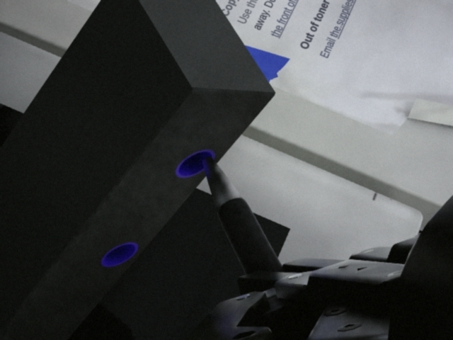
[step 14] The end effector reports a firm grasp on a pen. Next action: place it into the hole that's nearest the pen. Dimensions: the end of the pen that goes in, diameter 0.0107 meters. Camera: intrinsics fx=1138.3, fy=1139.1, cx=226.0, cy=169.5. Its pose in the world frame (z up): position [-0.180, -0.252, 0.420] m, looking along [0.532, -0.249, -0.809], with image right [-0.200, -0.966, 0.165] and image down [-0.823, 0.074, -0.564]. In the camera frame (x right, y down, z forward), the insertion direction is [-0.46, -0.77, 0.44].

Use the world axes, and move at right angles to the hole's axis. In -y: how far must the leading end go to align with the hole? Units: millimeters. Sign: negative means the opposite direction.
-1.9
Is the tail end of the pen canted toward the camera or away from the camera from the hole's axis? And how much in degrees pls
Toward, 1.1 degrees
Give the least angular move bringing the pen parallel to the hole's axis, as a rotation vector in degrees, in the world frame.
[0, 0, 3]
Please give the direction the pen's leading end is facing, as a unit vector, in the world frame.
[0.97, 0.22, 0.01]
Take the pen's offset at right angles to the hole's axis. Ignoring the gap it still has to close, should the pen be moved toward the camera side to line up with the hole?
No
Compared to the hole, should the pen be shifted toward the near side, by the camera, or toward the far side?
Toward the far side, 3.9 mm.
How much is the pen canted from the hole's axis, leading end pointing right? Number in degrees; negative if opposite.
3.2
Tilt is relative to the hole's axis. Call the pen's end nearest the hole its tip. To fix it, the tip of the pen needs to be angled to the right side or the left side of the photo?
It needs to be angled to the left side.
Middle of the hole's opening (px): [195, 163]
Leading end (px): [206, 159]
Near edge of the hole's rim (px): [190, 156]
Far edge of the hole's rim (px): [199, 171]
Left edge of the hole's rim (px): [179, 173]
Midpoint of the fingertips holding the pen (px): [277, 301]
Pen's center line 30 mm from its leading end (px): [245, 235]
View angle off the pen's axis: 61.8 degrees
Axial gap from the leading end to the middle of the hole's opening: 2.8 mm
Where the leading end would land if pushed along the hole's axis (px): [203, 152]
